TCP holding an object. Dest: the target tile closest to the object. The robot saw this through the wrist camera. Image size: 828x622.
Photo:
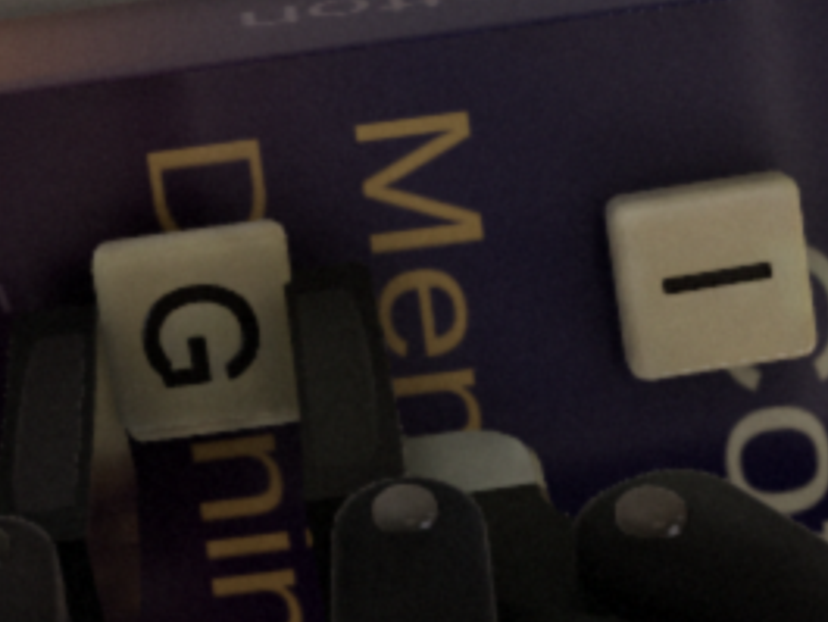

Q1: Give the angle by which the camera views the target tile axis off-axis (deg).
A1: 15
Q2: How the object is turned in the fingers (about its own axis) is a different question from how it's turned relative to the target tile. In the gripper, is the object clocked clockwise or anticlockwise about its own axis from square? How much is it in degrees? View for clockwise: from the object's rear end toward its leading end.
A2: 0°
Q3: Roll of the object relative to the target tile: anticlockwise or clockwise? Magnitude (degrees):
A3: 0°
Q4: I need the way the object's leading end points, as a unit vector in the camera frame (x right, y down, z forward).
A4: [0.02, -0.26, 0.97]
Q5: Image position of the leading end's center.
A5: (200, 319)
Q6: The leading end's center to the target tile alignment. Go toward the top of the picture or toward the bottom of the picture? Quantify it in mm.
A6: 4.3 mm down
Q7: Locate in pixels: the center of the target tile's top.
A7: (206, 346)
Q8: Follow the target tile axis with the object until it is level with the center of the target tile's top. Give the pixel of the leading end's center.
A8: (202, 306)
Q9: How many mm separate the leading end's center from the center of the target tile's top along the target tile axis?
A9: Hard to tell when looking along the axis: probably 3 to 25 mm. A look from the side would settle it.
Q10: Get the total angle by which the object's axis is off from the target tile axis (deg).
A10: 6
